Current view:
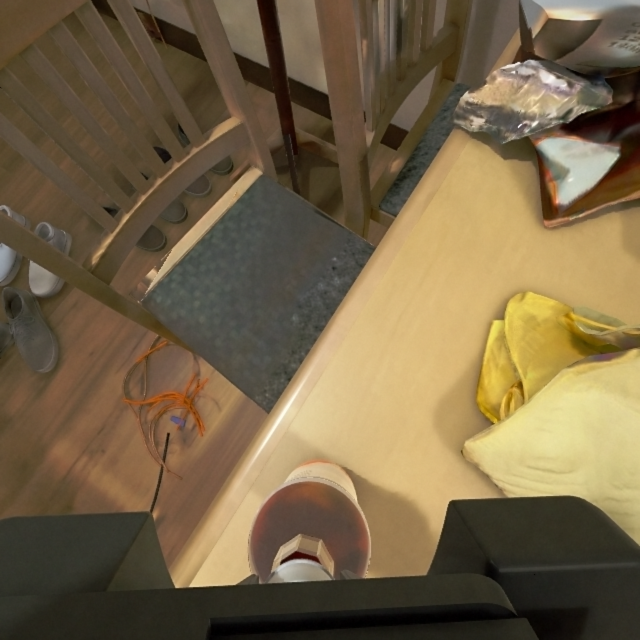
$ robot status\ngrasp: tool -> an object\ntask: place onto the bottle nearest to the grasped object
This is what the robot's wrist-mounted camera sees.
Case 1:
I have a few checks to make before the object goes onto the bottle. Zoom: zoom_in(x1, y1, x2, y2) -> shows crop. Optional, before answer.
zoom_in(190, 480, 350, 640)
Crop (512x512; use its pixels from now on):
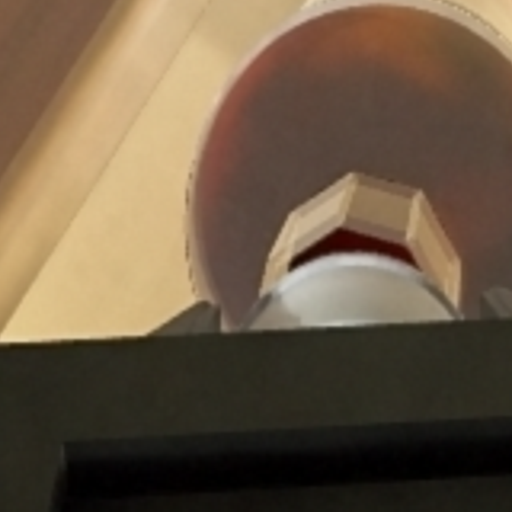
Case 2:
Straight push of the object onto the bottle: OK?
No. Swing the object's tail end 5 deg to the left and 3 deg further from the camera, pivoting on its leading end. Move the object 2.1 mm to the left and 6.1 mm nearer to the camera. Then slide it straight on.
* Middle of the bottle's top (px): [351, 331]
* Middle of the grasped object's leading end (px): [351, 407]
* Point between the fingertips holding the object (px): [341, 332]
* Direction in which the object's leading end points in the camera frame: [-0.05, 0.32, 0.95]
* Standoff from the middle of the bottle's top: 3.6 mm
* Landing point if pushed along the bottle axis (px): [354, 394]
